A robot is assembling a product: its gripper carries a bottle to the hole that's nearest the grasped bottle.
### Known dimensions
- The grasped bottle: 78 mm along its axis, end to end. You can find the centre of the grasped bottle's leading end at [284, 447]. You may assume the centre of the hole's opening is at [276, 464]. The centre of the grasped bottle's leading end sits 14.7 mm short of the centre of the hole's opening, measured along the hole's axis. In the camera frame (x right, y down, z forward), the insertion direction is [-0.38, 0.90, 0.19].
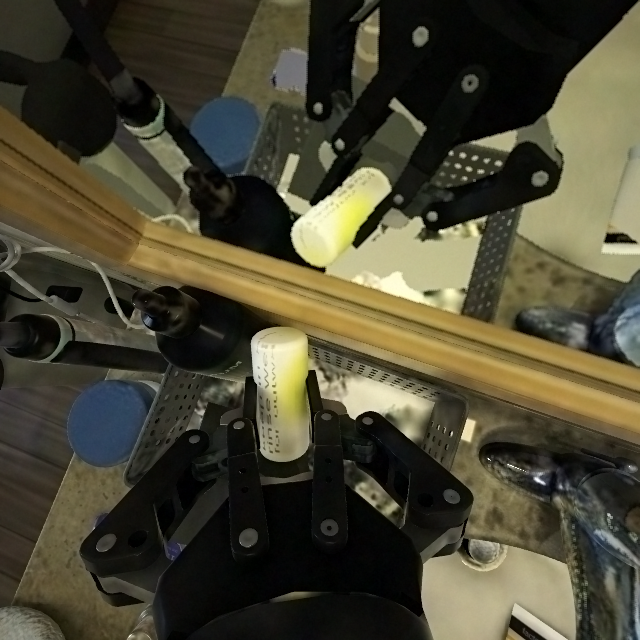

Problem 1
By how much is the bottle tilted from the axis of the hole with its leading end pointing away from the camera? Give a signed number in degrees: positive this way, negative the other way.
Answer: 13
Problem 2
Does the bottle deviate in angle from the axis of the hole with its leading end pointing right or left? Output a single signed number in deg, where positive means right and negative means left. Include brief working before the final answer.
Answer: Leading end at [284, 447]
50 mm back along its center line: [280, 378]
If it were straight, that would be at [314, 378]
The difference has a component of 30.8 px left
At about 1.68 px/mm, that's 30.8 / 1.68 = 18.3 mm
Its rear end leans asin(18.3 / 50) = 21° that way, so its leading end points right
Final answer: 21
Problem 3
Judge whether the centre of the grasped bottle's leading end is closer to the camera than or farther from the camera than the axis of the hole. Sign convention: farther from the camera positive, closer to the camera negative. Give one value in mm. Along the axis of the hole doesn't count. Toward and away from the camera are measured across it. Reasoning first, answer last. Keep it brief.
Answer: Leading end at [284, 447], hole at [276, 464]
Gap along the axis ≈ 14.7 mm
Pushed straight in, it lands at [276, 466]
Its miss has a component of 2.0 px closer to the camera
Scale that way ≈ 0.95 px/mm
Offset = 2.0 / 0.95 = 2.1 mm
Final answer: -2.1
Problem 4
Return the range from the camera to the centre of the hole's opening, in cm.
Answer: 24.7 cm
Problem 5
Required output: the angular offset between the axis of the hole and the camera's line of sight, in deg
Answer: 56
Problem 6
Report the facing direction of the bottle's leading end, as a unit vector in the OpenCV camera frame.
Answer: [0.02, 0.93, 0.36]
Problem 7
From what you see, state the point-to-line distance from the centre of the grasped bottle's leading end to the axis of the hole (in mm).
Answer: 2.2
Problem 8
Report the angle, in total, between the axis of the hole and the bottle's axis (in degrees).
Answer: 25
